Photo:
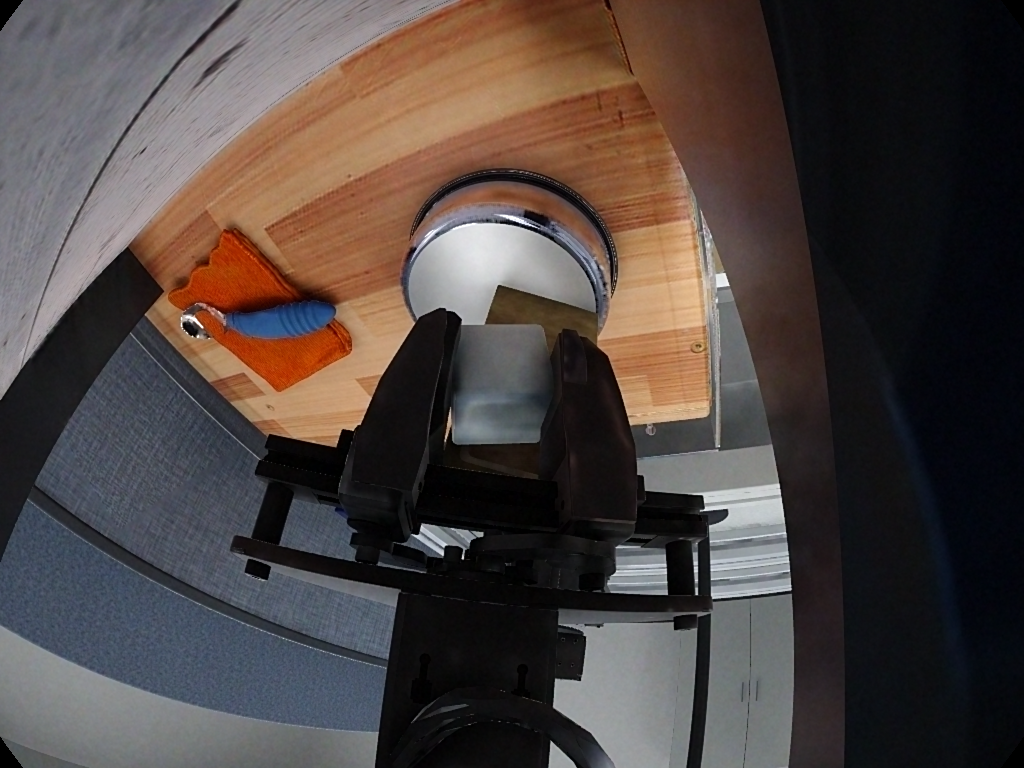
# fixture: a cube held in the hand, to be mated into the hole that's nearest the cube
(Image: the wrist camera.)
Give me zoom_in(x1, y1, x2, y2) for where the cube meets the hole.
zoom_in(350, 310, 620, 580)
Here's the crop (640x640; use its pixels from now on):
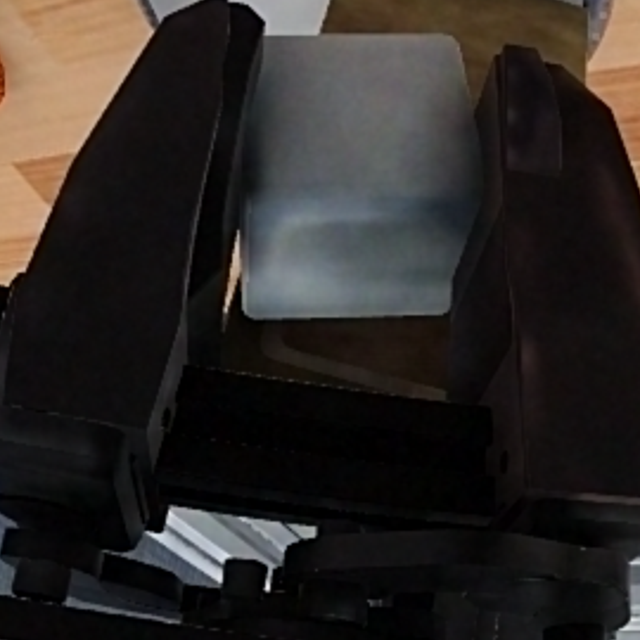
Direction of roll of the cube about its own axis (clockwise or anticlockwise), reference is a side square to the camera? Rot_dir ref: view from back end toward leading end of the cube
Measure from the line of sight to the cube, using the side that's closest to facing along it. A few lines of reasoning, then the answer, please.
Across its leading end, its midline runs from [237, 240] to [436, 236]
Square to the camera, that would run from [239, 222] to [437, 254]
So it's rolled about 13° anticlockwise
Final answer: anticlockwise
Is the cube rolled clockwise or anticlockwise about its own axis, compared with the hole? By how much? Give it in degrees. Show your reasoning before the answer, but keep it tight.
Across its leading end, its midline runs from [237, 240] to [436, 236]
Matched to the hole, that would run from [241, 216] to [436, 261]
So it's rolled about 17° anticlockwise
Final answer: anticlockwise, 17°
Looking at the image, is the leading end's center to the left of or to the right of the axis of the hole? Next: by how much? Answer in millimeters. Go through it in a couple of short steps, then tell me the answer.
Leading end at [338, 238], hole at [409, 283]
Gap along the axis ≈ 2.2 mm
Pushed straight in, it lands at [335, 248]
Its miss has a component of 82.3 px to the left
Scale that way ≈ 8.01 px/mm
Offset = 82.3 / 8.01 = 10.3 mm
Final answer: left, 10.3 mm
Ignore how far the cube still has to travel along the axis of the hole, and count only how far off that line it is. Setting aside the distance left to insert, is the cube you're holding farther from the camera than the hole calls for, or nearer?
Farther
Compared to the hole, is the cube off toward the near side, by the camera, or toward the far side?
Toward the far side, 0.8 mm.
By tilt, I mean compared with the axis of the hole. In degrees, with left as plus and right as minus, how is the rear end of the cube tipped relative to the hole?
+5°
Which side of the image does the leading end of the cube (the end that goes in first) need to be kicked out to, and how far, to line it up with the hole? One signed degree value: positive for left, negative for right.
5°
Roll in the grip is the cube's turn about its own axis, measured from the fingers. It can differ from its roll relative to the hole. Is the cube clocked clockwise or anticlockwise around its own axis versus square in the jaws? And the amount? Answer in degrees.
anticlockwise, 11°
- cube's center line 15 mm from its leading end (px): [350, 164]
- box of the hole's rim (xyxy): [275, 172, 526, 405]
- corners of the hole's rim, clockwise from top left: [324, 172], [526, 230], [503, 405], [275, 344]
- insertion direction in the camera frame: [-0.22, 0.60, 0.77]
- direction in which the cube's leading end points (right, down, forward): [-0.13, 0.60, 0.79]
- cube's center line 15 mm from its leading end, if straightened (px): [362, 165]
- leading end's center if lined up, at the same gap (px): [414, 274]
